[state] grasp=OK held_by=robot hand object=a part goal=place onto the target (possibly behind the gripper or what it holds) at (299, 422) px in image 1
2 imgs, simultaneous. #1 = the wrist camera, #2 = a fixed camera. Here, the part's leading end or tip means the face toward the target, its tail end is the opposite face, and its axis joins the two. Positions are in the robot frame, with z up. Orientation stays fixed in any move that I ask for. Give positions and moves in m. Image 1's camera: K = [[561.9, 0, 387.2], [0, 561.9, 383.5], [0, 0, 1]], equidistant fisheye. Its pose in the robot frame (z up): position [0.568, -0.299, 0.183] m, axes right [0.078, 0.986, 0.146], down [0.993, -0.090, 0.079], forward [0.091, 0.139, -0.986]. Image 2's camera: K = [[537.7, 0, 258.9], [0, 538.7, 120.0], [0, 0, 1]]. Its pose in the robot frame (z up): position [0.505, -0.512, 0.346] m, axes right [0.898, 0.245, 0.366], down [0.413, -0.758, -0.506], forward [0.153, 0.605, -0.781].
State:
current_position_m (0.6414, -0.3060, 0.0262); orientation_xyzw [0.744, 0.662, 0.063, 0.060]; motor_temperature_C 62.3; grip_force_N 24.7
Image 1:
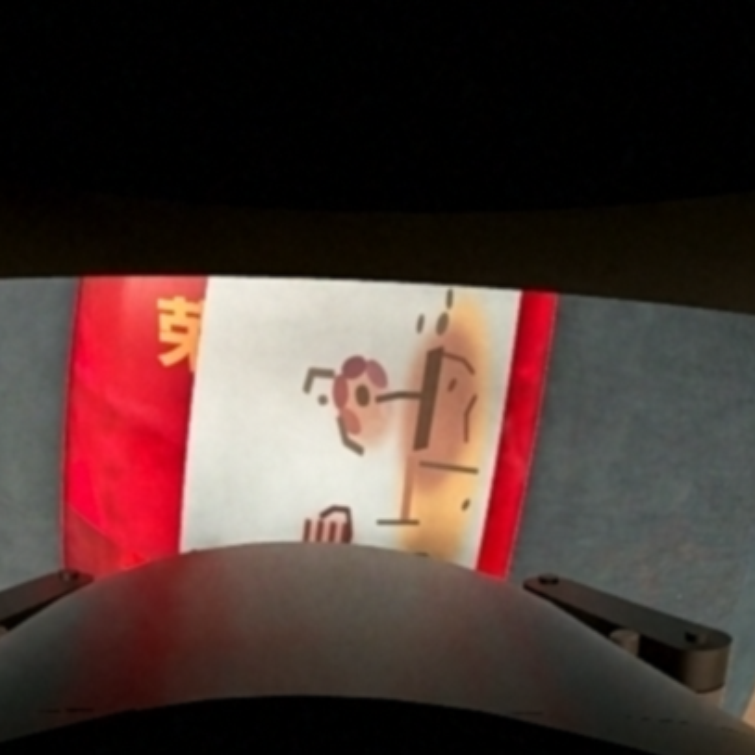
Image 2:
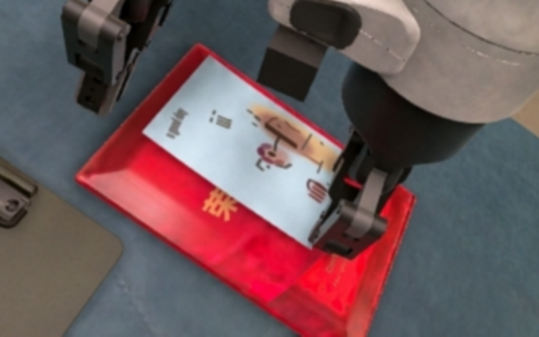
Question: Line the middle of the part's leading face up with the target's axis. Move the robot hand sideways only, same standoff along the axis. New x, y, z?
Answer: (0.6448, -0.3213, 0.0262)

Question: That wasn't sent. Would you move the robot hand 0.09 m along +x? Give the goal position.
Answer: (0.7314, -0.3060, 0.0262)
